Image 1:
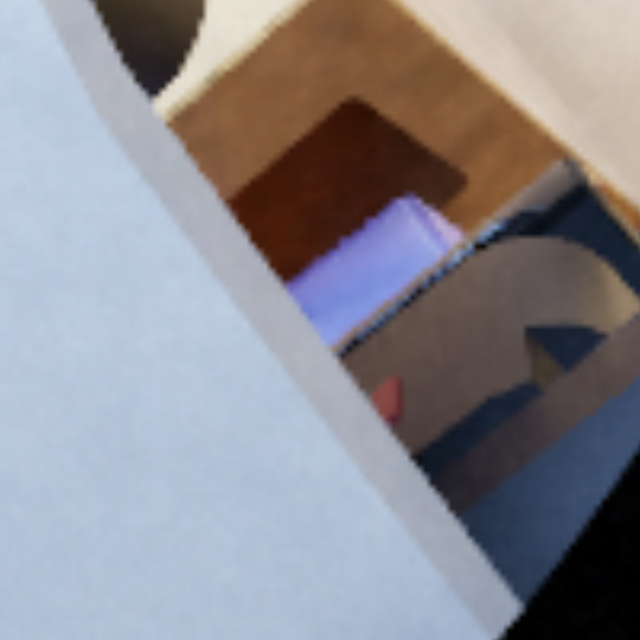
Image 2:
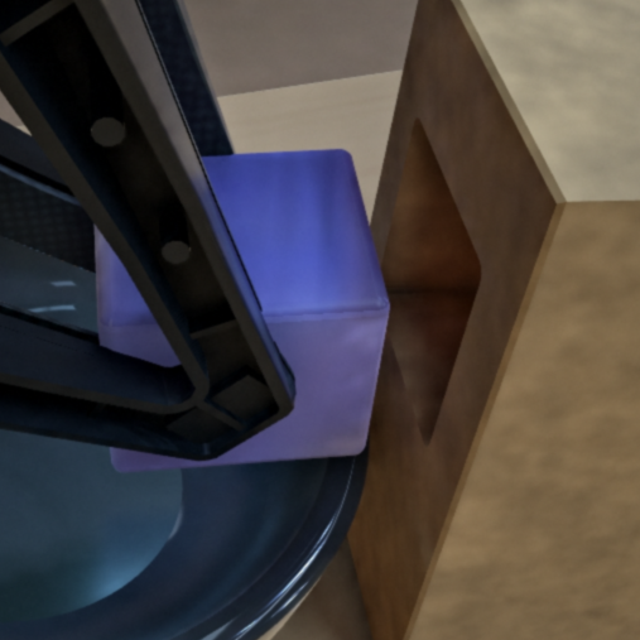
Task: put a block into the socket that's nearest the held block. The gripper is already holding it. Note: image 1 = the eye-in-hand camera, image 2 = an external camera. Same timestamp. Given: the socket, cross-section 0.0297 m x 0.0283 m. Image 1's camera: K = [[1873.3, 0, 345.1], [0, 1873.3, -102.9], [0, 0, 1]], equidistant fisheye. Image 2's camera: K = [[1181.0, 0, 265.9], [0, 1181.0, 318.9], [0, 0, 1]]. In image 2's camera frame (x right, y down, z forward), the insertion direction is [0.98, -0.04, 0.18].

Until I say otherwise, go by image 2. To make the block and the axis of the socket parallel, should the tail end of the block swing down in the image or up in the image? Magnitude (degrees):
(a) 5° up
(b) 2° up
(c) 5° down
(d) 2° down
b
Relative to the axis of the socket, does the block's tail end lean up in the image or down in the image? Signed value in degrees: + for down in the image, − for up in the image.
2
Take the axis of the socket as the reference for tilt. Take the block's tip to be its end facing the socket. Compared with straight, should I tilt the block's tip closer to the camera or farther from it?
Farther from the camera.
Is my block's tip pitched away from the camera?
No.
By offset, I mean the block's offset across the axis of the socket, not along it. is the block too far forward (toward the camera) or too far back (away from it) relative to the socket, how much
too far back, 5.3 mm
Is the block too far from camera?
Yes
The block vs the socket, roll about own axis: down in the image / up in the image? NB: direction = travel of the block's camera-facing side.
Down
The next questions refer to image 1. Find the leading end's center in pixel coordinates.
x=350, y=299
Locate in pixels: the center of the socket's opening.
x=313, y=228
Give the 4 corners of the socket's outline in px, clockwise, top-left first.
x=136, y=277, x=353, y=93, x=474, y=181, x=280, y=343
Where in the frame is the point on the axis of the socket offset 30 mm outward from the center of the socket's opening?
x=465, y=454
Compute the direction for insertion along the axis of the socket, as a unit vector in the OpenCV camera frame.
[-0.49, -0.63, 0.60]
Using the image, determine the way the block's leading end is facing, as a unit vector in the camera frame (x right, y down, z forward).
[-0.49, -0.68, 0.54]
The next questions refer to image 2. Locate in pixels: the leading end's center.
x=359, y=302
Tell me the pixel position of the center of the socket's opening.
x=421, y=282
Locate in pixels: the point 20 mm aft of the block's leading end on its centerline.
x=197, y=312
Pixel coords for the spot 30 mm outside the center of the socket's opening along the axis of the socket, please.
x=173, y=290
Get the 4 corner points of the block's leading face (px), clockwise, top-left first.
x=351, y=143, x=394, y=305, x=366, y=458, x=332, y=300
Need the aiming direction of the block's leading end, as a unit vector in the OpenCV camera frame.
[0.99, -0.06, 0.11]
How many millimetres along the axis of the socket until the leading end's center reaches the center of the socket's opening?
6.4 mm
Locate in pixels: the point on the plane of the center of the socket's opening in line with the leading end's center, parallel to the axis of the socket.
x=409, y=301
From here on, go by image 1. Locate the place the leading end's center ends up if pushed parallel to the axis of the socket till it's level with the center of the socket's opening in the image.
x=320, y=254
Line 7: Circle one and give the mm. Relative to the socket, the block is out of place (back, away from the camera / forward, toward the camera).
Back, away from the camera, 5.6 mm
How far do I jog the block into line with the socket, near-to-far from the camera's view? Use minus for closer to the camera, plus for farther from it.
-5.6 mm
